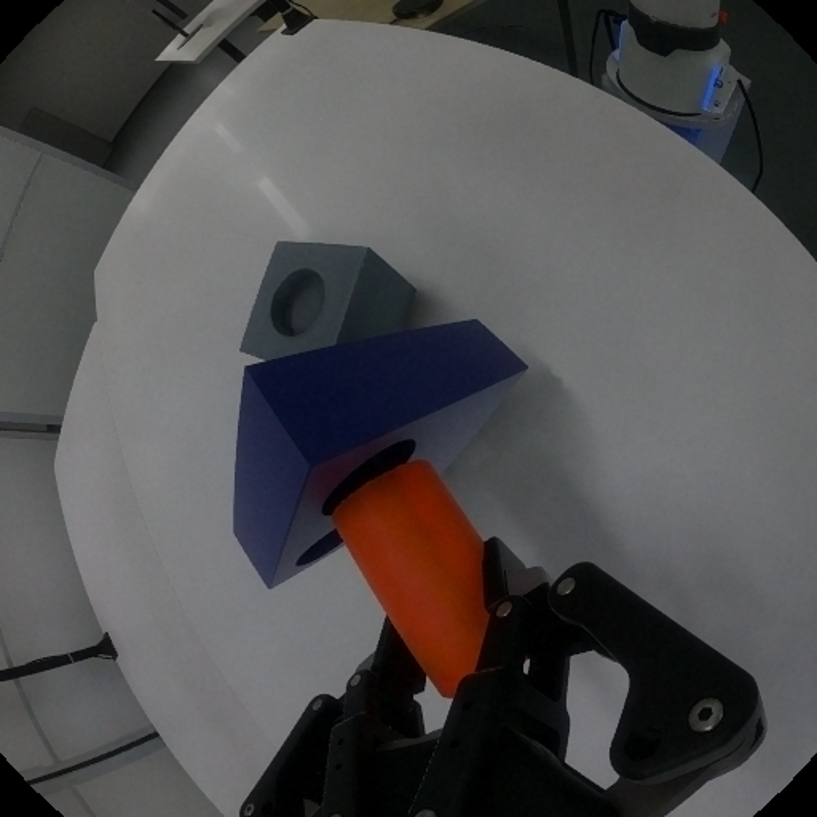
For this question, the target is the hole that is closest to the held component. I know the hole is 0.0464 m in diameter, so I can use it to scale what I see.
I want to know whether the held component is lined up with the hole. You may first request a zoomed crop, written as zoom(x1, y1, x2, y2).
zoom(260, 370, 590, 700)
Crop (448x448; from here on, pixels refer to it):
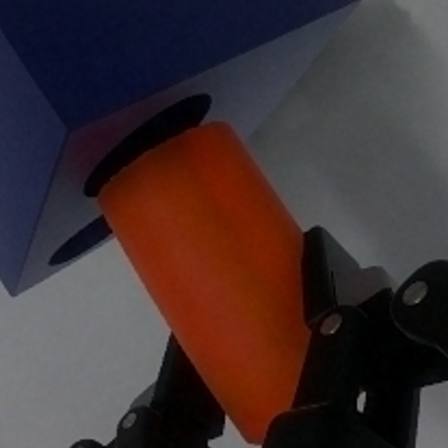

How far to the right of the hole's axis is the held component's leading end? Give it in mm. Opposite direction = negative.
0.3

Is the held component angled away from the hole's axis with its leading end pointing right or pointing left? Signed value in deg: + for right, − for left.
7

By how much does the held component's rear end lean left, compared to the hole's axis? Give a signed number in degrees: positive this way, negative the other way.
7

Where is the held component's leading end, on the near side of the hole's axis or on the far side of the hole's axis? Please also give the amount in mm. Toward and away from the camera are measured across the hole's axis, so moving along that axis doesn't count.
Unclear from this view: probably between 4.0 mm to the near side and 7.0 mm to the far side. A closer look or another angle would help.

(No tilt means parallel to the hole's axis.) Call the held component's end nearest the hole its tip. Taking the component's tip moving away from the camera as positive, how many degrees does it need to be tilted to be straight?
-3°

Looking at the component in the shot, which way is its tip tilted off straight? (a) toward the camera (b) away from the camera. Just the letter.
b
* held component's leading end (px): (165, 166)
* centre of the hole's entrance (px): (149, 148)
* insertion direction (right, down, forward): [-0.63, -0.70, 0.33]
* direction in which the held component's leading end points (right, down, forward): [-0.52, -0.76, 0.40]
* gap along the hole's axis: 6.2 mm
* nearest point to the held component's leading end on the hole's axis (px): (162, 164)
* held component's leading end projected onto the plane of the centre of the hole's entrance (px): (152, 149)
